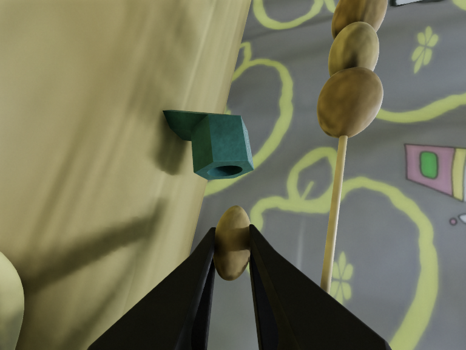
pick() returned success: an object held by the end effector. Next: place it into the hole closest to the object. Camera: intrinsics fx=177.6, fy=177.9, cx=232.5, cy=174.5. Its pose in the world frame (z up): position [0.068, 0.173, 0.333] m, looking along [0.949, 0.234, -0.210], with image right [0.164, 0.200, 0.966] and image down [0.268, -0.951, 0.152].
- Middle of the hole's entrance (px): (225, 171)
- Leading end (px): (237, 205)
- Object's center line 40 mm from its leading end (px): (229, 275)
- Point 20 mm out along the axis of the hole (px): (229, 201)
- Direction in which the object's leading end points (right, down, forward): [0.12, -0.87, 0.48]
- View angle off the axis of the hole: 72 degrees
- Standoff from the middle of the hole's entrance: 23 mm
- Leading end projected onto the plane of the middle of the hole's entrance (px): (232, 172)
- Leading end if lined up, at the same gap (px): (229, 205)
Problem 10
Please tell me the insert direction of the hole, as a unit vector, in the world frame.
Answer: [0.00, 0.94, -0.33]
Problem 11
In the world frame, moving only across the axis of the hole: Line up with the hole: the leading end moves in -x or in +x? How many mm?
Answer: -x, 6 mm
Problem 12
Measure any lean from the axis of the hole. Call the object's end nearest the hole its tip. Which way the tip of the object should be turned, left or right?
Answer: It should be turned to the left.
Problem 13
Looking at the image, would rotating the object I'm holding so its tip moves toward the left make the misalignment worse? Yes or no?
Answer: No
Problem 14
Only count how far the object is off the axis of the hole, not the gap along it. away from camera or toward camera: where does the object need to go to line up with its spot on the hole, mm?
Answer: toward camera, 5 mm
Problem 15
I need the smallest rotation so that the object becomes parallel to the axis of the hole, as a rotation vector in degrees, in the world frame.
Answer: [-12, 5, 14]
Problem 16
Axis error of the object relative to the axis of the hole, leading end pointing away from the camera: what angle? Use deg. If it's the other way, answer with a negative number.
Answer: 13
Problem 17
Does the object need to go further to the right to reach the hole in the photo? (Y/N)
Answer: N
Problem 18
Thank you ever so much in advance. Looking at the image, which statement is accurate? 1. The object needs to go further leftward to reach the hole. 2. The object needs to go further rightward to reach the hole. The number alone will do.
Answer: 1
